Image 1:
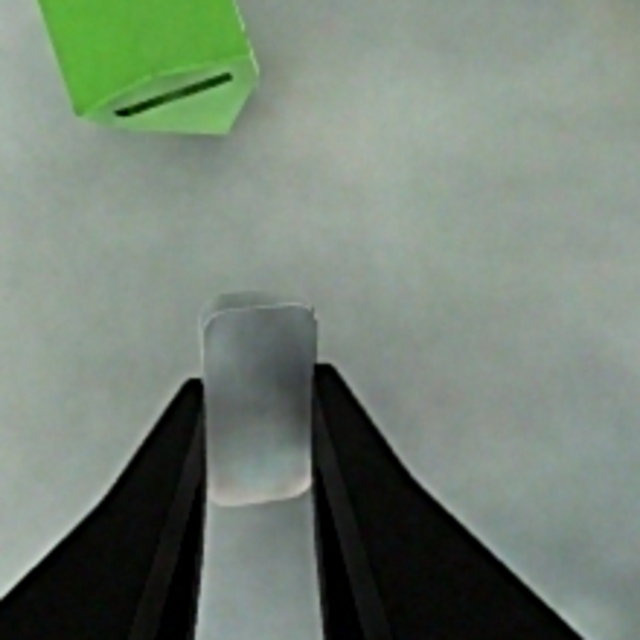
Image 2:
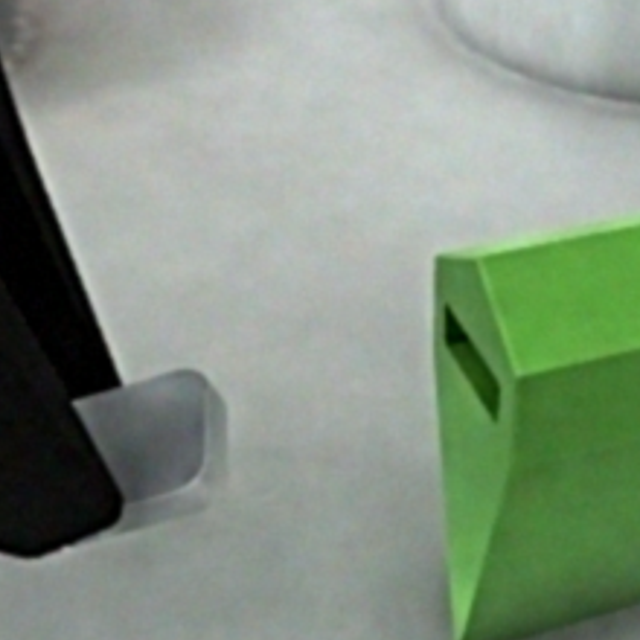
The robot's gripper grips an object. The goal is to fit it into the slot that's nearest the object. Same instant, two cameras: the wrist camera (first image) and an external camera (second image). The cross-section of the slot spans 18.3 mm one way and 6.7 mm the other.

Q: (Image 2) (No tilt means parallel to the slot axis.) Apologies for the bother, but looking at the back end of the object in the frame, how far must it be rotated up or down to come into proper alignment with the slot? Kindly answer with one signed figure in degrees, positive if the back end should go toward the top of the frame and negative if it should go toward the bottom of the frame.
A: +3°

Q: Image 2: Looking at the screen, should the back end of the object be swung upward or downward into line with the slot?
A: upward

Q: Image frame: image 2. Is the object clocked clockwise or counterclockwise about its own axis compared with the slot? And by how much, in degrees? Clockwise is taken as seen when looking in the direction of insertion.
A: Clockwise, 10°

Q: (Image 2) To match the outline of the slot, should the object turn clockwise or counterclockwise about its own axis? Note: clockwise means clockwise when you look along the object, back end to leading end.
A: Counterclockwise

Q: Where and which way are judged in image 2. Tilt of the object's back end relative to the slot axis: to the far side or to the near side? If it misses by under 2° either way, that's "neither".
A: Far side

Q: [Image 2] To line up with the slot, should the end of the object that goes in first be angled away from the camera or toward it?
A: away

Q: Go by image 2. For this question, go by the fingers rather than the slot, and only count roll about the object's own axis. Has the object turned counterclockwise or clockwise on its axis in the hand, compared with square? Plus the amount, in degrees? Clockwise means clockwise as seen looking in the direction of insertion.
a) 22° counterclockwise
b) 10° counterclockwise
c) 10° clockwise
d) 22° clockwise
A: c
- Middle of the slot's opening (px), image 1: (174, 95)
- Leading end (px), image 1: (257, 297)
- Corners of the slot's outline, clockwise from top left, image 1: (111, 112), (228, 71), (233, 79), (124, 117)
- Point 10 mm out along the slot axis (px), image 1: (195, 157)
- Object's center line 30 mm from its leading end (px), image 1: (258, 460)
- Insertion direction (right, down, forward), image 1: [-0.32, -0.95, 0.04]
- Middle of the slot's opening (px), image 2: (470, 362)
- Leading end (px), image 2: (218, 432)
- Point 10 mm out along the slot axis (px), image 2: (396, 379)
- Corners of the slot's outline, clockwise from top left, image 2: (444, 300), (500, 385), (497, 427), (443, 342)
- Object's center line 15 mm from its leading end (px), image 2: (107, 464)
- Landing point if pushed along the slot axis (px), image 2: (477, 372)
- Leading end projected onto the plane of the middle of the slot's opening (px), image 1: (188, 90)
